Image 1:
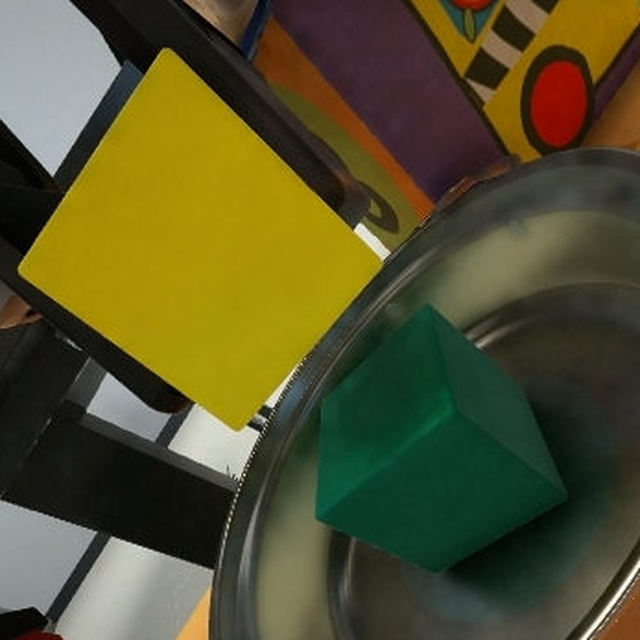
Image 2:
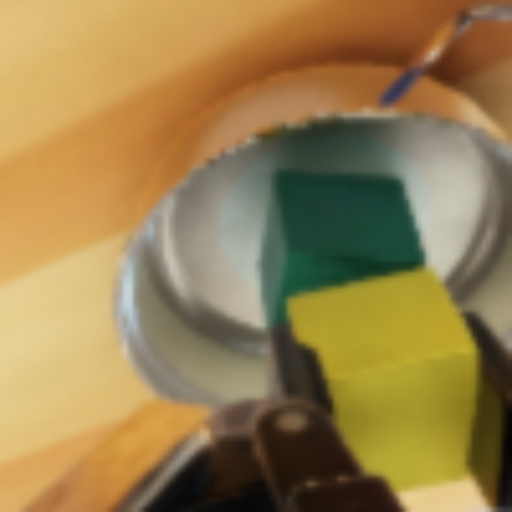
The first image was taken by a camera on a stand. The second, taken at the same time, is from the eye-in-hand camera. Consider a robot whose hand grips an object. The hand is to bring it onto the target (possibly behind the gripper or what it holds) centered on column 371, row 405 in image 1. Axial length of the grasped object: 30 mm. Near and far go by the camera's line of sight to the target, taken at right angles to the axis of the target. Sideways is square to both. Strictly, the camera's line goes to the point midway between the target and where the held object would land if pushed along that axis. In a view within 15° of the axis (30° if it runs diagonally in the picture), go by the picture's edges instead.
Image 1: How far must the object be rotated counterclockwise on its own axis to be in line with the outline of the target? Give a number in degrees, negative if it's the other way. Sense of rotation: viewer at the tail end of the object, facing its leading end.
-17

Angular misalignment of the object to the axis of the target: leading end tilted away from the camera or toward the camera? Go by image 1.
toward

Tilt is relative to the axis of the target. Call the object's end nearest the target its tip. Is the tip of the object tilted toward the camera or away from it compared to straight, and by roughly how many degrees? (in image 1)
Toward the camera, 12°

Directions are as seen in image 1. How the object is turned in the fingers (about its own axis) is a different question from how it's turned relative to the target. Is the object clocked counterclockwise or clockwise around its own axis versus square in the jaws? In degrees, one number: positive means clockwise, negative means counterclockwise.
-10

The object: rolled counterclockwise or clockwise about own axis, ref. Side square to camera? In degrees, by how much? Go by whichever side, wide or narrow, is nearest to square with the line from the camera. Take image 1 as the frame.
clockwise, 9°

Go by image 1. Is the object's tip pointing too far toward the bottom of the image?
Yes

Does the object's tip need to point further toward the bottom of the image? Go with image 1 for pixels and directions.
No

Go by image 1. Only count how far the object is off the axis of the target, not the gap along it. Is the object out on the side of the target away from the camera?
Yes

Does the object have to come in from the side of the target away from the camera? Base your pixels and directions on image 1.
Yes
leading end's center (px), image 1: [314, 334]
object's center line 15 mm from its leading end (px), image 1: [231, 263]
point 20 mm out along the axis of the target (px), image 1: [266, 334]
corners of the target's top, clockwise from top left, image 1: [319, 401], [426, 298], [454, 410], [311, 521]
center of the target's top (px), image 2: [344, 309]
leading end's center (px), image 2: [368, 341]
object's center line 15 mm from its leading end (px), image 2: [383, 384]
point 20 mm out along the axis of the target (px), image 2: [358, 379]
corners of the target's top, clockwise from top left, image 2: [286, 254], [429, 260], [395, 357], [266, 353]
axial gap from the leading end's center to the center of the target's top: 13.6 mm
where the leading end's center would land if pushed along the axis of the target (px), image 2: [358, 295]
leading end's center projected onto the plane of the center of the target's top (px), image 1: [379, 381]

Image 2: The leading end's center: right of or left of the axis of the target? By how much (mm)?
right, 3.5 mm

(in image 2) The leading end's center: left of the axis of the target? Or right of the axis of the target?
right
